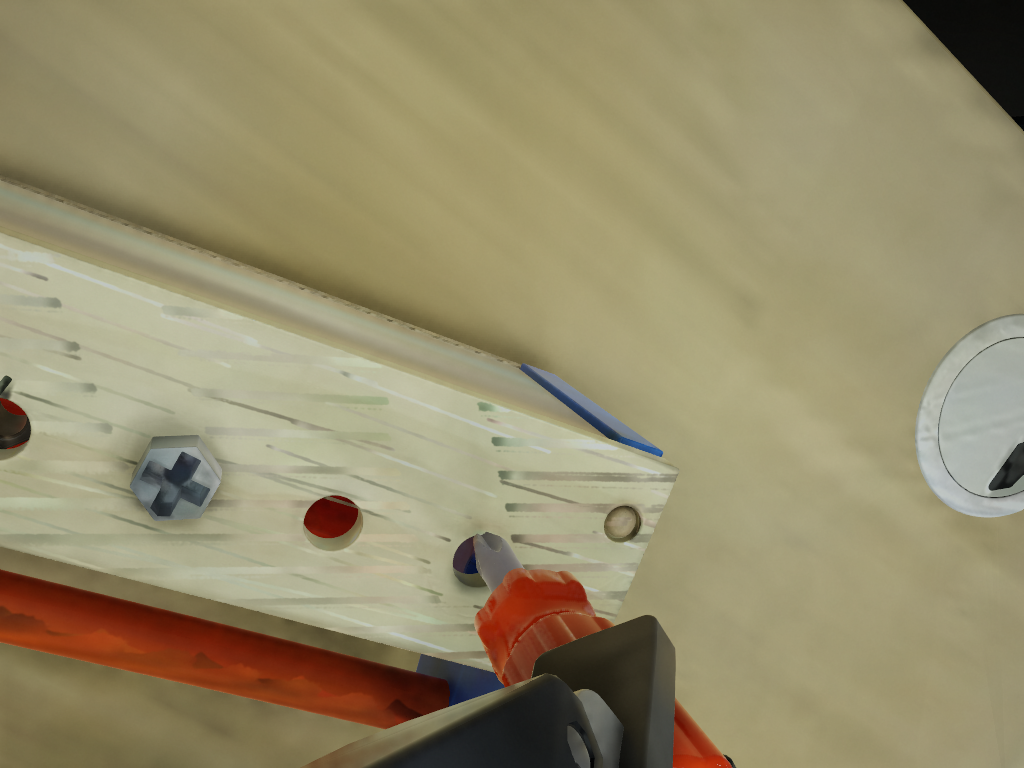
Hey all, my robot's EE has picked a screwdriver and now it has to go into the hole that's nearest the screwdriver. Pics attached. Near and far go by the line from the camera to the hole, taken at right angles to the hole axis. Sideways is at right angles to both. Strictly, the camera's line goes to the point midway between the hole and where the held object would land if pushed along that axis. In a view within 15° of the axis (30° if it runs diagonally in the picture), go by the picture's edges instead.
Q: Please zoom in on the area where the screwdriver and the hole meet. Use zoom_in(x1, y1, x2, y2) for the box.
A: zoom_in(360, 470, 530, 640)
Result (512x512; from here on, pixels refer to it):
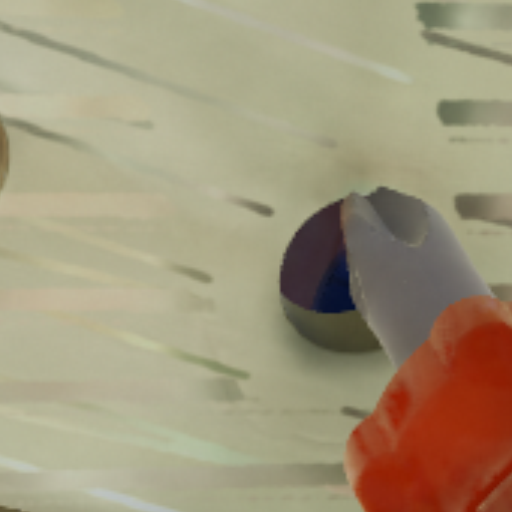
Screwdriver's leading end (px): (368, 211)
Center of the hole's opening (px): (361, 275)
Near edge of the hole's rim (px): (321, 210)
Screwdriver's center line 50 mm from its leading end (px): (506, 430)
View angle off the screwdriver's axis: 21.3 deg
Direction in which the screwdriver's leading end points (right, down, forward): [-0.22, -0.16, 0.96]
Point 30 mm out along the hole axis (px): (450, 423)
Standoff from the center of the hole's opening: 3 mm
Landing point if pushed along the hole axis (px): (360, 199)
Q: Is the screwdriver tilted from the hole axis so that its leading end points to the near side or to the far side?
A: Far side
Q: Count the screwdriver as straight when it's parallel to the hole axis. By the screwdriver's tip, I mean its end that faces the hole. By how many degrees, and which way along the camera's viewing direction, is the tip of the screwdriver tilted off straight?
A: 4.4° away from the camera
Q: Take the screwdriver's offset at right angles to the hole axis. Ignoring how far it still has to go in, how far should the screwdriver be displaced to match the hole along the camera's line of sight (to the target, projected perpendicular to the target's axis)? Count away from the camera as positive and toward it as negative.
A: +6 mm
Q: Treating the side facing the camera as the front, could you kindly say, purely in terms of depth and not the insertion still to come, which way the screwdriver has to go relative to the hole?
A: Toward the back
